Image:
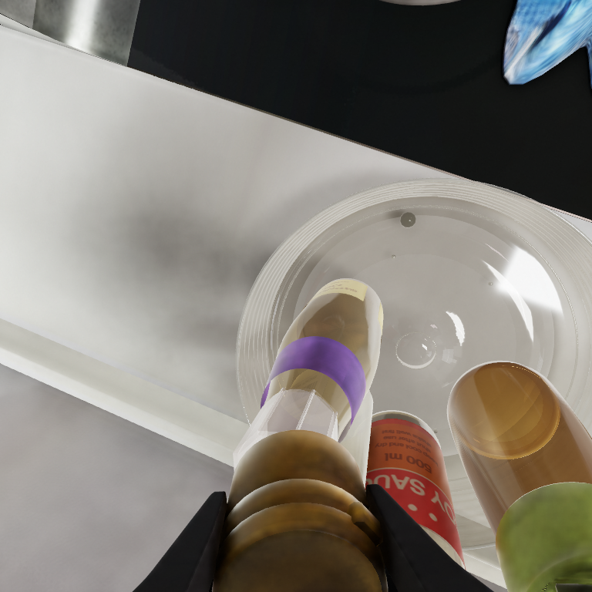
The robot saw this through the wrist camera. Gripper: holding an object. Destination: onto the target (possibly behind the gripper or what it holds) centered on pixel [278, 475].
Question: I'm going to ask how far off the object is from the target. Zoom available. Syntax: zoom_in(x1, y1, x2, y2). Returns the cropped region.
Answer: zoom_in(140, 272, 460, 592)
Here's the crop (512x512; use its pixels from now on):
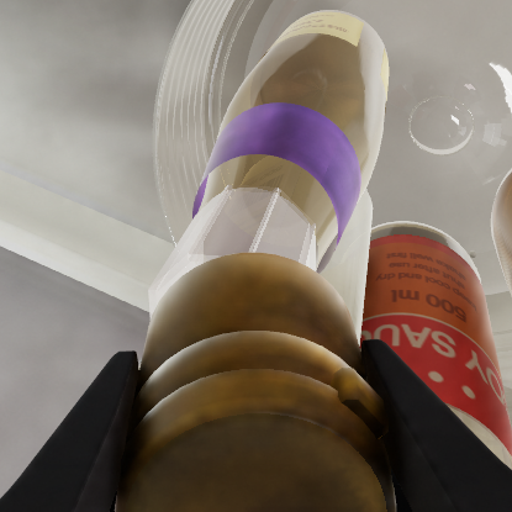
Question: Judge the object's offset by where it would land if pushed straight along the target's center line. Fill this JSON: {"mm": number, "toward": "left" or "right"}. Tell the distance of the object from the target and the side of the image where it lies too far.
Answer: {"mm": 5.9, "toward": "right"}
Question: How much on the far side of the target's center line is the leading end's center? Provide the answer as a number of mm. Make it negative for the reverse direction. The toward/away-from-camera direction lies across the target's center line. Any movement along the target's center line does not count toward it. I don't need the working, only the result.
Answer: -4.7
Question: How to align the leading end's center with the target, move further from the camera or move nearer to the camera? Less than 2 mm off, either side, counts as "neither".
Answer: Further
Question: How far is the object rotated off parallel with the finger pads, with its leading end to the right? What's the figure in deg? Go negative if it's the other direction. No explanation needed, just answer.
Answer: +1
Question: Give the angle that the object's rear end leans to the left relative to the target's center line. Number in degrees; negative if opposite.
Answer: -13
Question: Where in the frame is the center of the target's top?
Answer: (220, 325)
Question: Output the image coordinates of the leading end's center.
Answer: (251, 343)
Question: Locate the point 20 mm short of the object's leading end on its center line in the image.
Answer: (253, 439)
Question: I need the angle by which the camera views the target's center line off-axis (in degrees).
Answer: 37
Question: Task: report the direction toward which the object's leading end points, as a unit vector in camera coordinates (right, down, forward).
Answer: [-0.02, -0.22, 0.98]
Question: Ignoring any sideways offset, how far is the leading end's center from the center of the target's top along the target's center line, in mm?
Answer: 7.4 mm
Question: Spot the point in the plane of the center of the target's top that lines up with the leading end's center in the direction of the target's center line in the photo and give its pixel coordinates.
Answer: (260, 317)
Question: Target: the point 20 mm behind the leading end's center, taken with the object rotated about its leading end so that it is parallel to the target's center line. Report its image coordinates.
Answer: (220, 435)
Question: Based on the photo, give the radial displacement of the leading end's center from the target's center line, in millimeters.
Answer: 7.5
